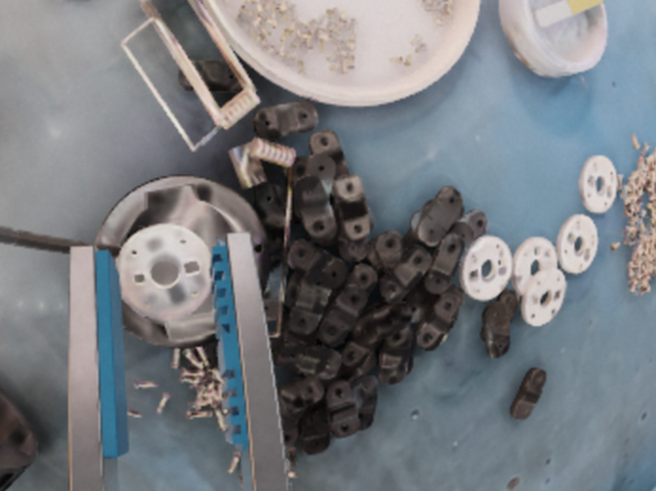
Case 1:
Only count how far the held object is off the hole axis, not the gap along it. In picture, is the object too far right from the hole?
No
